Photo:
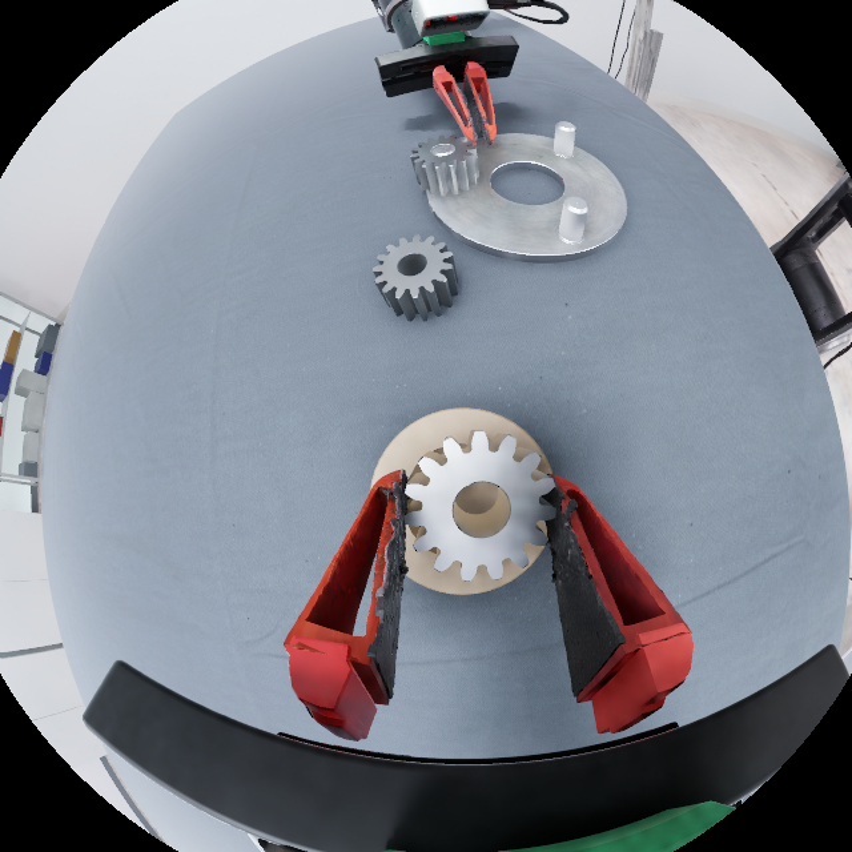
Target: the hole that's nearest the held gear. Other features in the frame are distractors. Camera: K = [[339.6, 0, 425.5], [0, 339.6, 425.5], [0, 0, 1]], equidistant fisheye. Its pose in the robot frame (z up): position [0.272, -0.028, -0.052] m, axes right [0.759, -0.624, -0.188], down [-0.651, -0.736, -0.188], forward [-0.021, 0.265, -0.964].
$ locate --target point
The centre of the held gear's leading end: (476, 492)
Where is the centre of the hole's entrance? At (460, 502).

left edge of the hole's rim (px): (402, 501)
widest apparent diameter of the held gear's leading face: 124 px
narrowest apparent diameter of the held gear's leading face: 120 px
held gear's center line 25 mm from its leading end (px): (481, 509)
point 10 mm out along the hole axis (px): (458, 503)
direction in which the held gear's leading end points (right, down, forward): [0.09, 0.01, 1.00]
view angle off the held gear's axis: 11°
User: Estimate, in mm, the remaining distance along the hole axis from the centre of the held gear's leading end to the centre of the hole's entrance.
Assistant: Hard to tell when looking along the axis: roughly 0 to 14 mm. A look from the side would settle it.
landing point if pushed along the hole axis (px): (477, 492)
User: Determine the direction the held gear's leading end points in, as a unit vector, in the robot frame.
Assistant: [0.04, 0.20, -0.98]
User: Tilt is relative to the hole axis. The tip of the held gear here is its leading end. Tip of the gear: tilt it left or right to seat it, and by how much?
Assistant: Right by 6°
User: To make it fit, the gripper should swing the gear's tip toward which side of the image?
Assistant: Right
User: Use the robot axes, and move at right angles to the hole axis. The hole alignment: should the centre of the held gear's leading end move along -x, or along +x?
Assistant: -x
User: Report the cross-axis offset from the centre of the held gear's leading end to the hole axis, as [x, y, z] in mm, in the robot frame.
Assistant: [-6.8, 1.2, 0.0]
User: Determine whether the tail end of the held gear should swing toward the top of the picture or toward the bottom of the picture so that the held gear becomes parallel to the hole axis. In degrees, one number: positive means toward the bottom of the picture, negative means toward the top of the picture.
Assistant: -10
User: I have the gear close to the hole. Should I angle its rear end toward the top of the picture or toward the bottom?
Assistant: Top
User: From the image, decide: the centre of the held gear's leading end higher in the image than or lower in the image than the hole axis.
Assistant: higher
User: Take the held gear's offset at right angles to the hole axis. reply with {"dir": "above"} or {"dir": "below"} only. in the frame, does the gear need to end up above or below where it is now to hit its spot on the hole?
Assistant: {"dir": "below"}
